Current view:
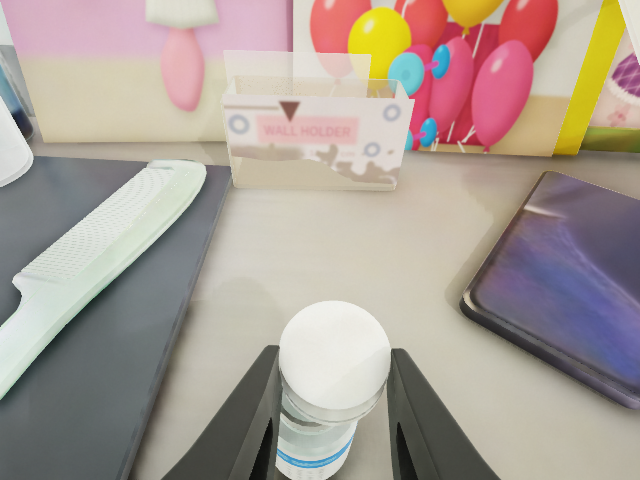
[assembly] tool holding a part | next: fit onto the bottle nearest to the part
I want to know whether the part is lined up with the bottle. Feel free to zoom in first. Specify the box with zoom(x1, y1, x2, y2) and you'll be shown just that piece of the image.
zoom(210, 260, 430, 480)
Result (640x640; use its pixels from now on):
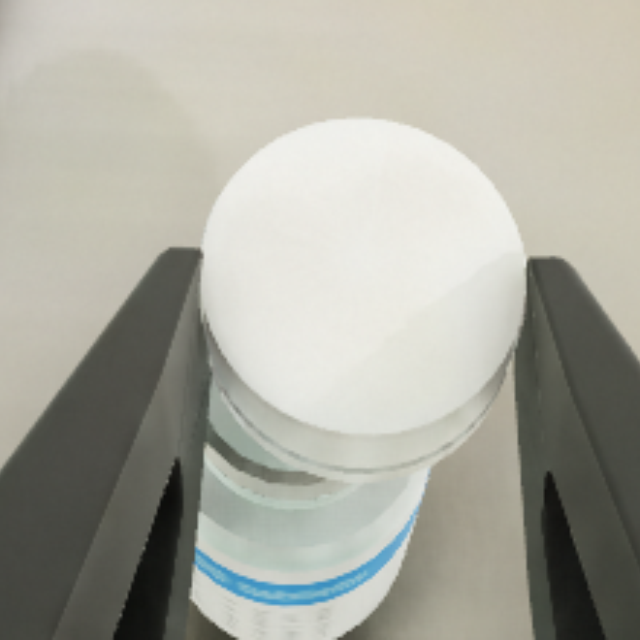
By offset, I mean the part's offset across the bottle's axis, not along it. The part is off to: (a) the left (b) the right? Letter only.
b
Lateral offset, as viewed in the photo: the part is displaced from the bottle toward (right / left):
Right
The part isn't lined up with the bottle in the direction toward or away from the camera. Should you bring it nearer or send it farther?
Nearer
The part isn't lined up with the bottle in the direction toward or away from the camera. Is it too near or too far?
Too far
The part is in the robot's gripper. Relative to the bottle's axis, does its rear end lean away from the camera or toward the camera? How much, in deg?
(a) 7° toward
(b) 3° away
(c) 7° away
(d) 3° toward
a
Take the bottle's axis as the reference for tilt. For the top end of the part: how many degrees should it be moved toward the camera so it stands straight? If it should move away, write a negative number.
-7°
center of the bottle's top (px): (295, 366)
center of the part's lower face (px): (357, 313)
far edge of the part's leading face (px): (365, 174)
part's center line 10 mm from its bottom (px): (361, 269)
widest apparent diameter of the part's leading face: 312 px
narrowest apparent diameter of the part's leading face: 303 px
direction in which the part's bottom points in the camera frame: [-0.01, 0.64, 0.77]
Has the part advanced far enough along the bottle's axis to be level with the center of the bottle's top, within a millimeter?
no
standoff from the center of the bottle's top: 7.9 mm
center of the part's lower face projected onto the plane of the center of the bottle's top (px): (352, 353)
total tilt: 7°
